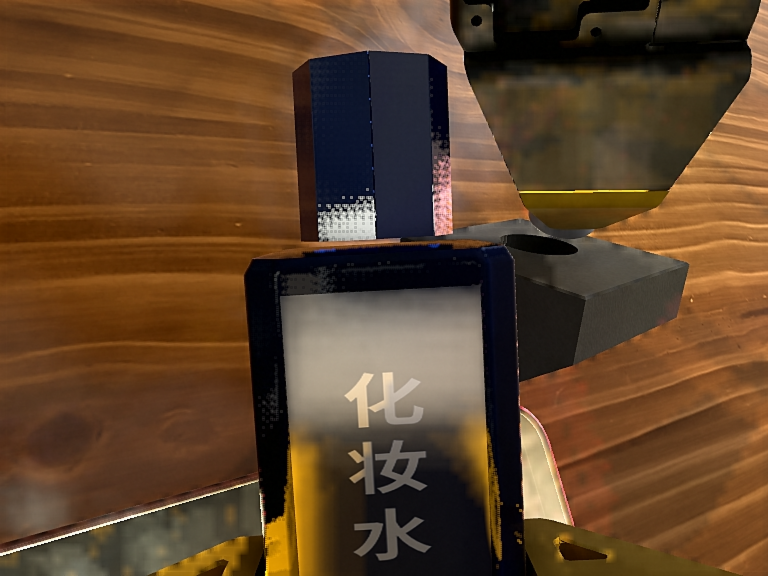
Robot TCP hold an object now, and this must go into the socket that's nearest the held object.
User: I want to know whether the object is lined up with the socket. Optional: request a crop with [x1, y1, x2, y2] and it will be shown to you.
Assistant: [430, 150, 650, 370]
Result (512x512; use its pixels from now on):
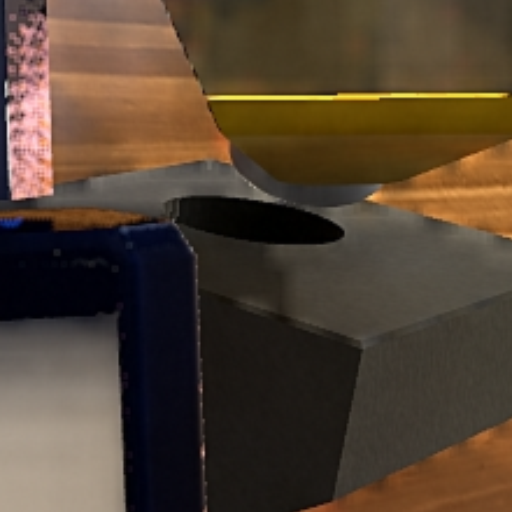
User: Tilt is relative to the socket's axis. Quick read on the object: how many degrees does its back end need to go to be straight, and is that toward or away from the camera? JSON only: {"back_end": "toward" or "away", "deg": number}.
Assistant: {"back_end": "away", "deg": 25}
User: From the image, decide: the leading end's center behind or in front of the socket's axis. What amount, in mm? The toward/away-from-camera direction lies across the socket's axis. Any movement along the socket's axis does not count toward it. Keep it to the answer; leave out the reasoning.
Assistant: 0.9 mm in front
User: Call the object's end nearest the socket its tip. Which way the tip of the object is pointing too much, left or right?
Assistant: It points too much to the left.
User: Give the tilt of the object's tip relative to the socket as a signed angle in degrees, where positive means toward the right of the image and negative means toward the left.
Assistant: -2°
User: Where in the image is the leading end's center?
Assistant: [307, 160]
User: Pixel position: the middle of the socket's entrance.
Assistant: [251, 219]
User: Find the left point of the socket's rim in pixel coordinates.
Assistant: [160, 205]
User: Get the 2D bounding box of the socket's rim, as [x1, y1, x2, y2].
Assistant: [160, 195, 344, 245]
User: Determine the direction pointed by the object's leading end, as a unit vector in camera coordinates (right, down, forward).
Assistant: [-0.02, 0.73, 0.68]
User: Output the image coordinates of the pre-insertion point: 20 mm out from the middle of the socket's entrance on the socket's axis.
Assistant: [275, 77]
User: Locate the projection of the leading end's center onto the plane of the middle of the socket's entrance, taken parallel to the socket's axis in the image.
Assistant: [295, 227]
